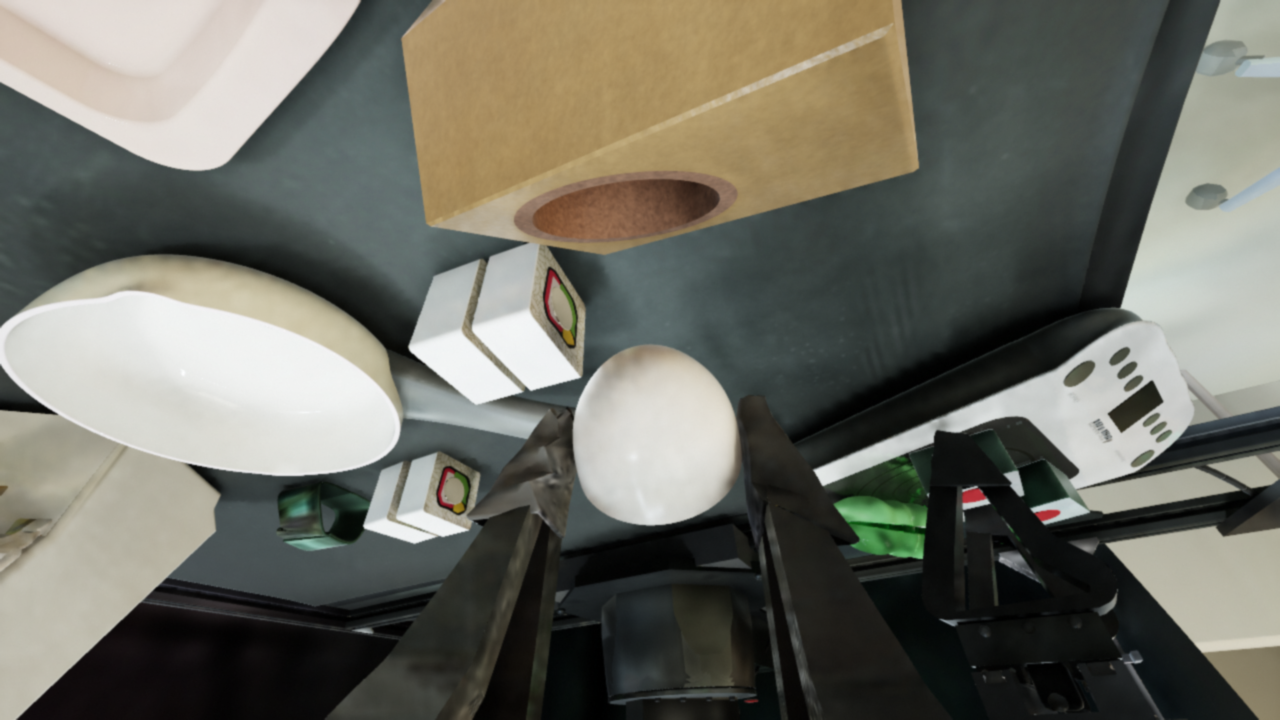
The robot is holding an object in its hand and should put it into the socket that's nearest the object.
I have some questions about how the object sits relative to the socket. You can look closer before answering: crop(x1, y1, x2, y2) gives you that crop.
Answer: crop(420, 120, 890, 590)
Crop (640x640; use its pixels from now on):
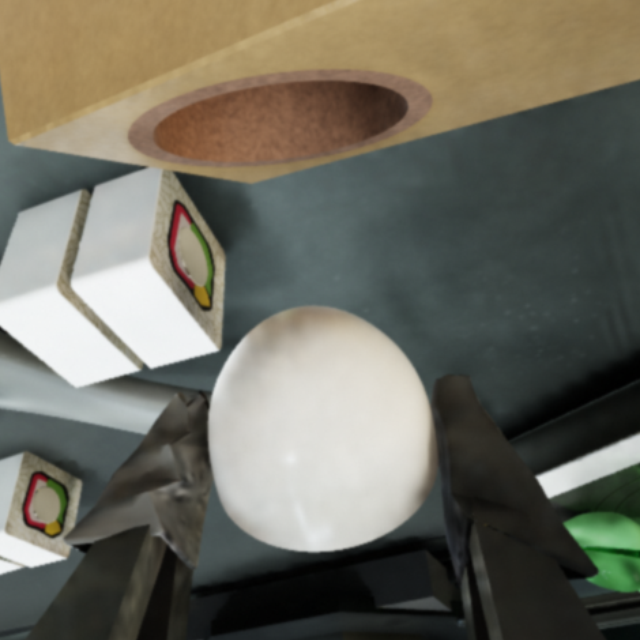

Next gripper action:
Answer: Tilt the object's back end 3° to the left and 31° nearer to the camera, pivoting on its leading end. Move the object 0.7 mm to the right and 0.6 mm further from the camera. Then slide it straight in.
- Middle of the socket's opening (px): (281, 128)
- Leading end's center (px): (300, 320)
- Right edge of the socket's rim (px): (406, 113)
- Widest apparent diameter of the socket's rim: 257 px
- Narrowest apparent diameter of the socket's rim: 75 px
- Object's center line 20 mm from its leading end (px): (318, 419)
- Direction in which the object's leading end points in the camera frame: [-0.15, -0.83, -0.53]
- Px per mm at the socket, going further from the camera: 1.9
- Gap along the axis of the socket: 29.4 mm
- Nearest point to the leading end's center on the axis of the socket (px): (304, 319)
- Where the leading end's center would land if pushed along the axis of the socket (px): (276, 128)
